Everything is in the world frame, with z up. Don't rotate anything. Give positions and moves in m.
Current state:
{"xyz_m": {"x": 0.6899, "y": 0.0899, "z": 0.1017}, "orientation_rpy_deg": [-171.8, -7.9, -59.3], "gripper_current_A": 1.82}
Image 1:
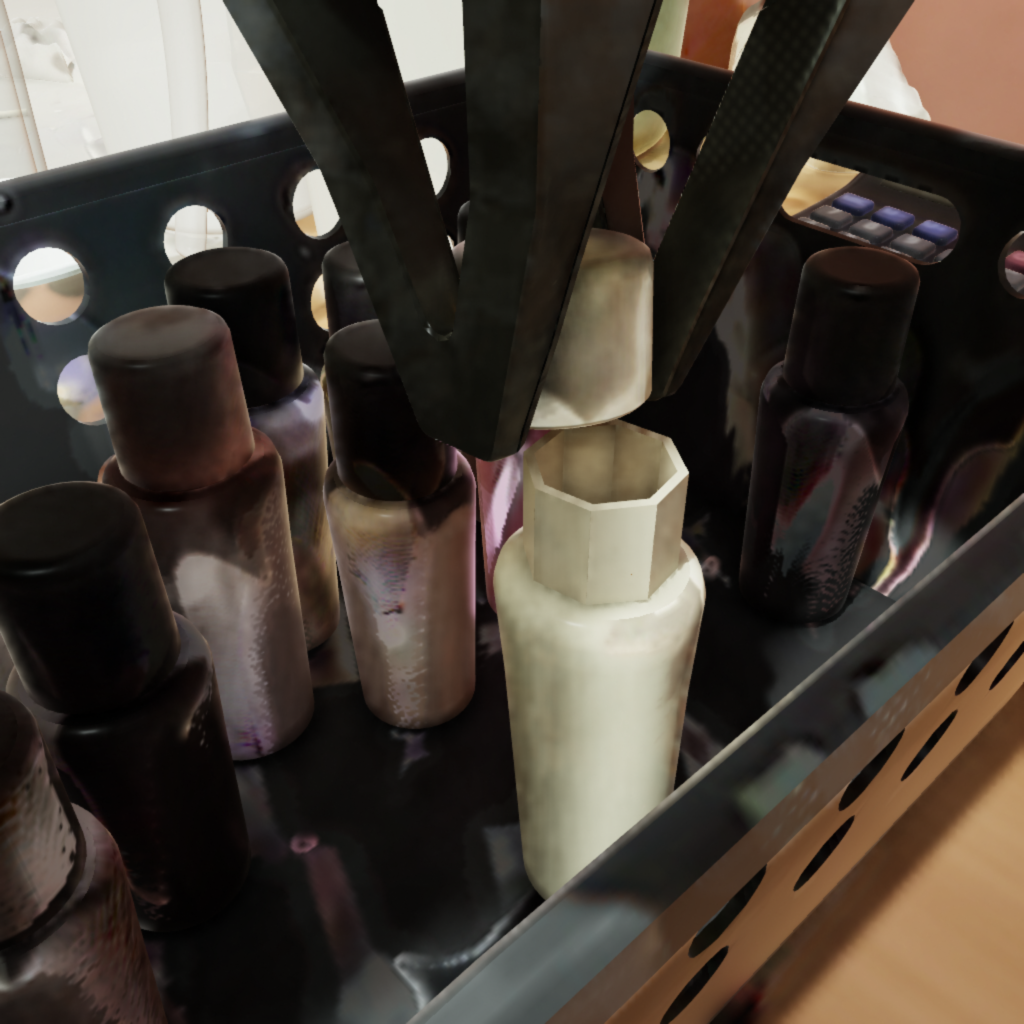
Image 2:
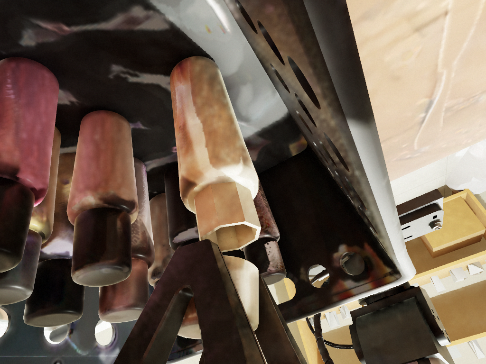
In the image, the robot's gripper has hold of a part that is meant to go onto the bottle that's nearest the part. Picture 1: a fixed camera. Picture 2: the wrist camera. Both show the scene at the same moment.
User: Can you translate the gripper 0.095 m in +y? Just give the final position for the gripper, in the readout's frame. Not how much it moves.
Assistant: {"x": 0.6899, "y": 0.1849, "z": 0.1017}
